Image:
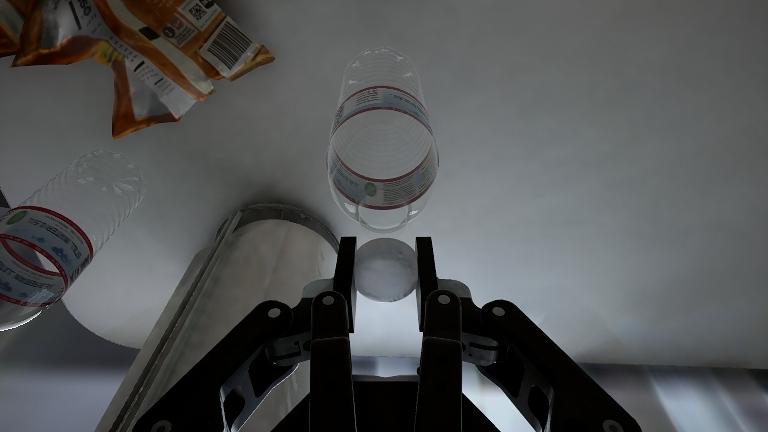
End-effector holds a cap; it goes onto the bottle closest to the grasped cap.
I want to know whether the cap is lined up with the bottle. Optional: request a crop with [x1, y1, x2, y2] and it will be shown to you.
[280, 160, 430, 310]
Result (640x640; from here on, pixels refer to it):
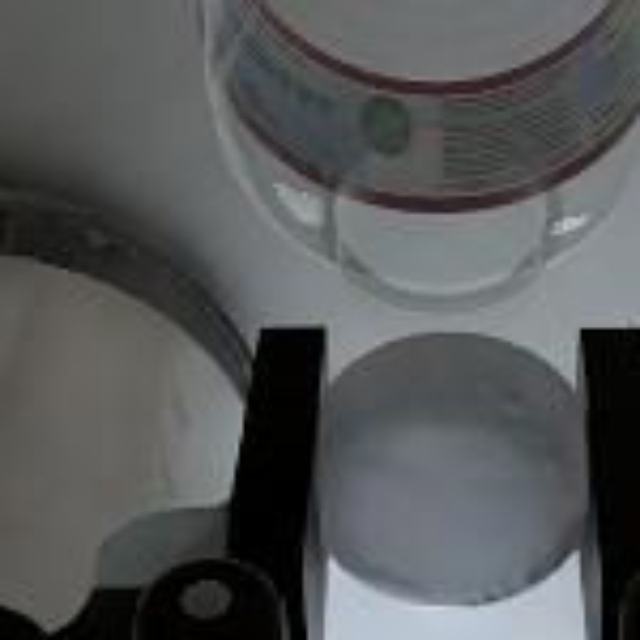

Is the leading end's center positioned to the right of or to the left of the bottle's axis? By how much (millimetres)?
right, 1.6 mm

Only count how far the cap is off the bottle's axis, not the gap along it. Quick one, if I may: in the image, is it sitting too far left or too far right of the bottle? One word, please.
right

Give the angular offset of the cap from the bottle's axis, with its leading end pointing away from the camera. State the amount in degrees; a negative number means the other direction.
0

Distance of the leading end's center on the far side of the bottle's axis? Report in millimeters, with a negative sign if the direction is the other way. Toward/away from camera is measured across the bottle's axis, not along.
6.8

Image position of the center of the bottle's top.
(439, 268)

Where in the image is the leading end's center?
(450, 438)

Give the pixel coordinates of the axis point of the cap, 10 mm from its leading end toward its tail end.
(449, 505)

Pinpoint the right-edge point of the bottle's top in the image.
(543, 270)

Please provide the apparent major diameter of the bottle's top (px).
206 px

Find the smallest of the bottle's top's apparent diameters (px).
165 px

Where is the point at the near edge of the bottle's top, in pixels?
(440, 181)

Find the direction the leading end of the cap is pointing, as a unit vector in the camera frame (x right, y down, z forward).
[0.01, -0.57, 0.82]

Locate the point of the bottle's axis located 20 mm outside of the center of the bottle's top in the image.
(436, 385)

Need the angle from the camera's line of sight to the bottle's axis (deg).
36 deg

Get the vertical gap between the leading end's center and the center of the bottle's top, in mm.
20.2 mm

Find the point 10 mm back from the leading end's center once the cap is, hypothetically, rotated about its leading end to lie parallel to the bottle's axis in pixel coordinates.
(449, 506)

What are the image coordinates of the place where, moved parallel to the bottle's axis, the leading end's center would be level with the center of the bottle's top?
(452, 318)
